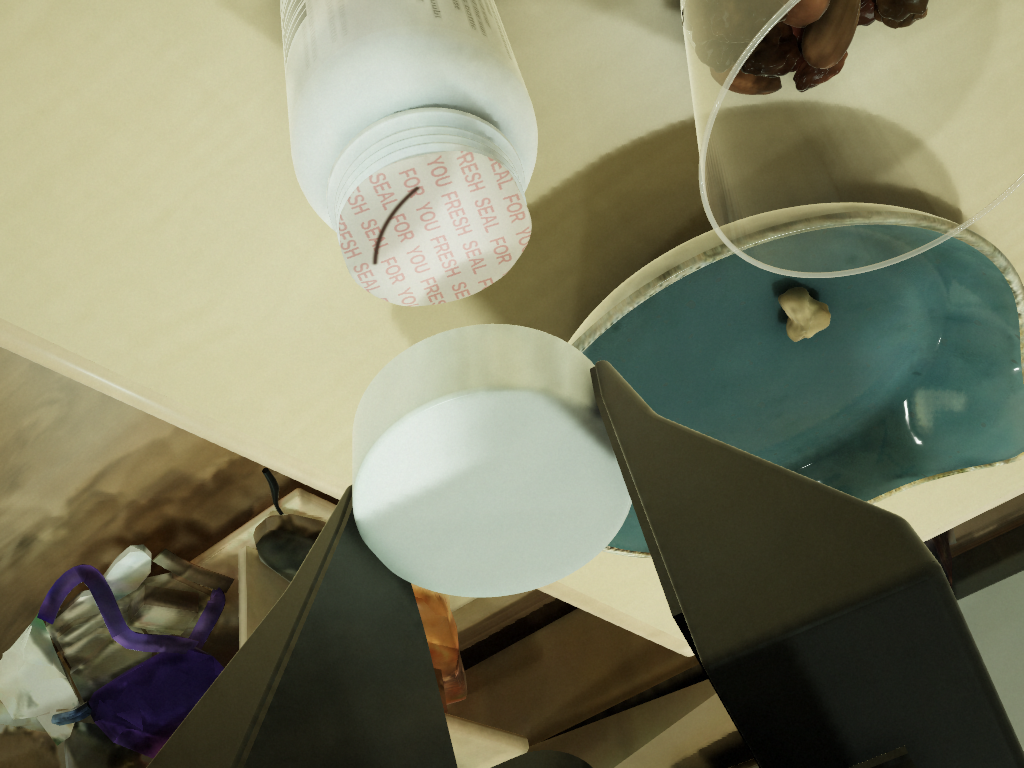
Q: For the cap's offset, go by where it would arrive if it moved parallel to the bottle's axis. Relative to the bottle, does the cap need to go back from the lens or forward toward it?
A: Forward toward the lens, 10 mm.

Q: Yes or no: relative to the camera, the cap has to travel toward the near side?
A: Yes

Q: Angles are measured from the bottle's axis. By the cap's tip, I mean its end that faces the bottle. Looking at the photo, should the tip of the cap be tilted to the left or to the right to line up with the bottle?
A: To the left.

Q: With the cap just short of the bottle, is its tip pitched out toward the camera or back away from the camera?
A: Back away from the camera

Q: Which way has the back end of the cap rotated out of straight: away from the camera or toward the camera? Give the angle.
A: Toward the camera, 14°
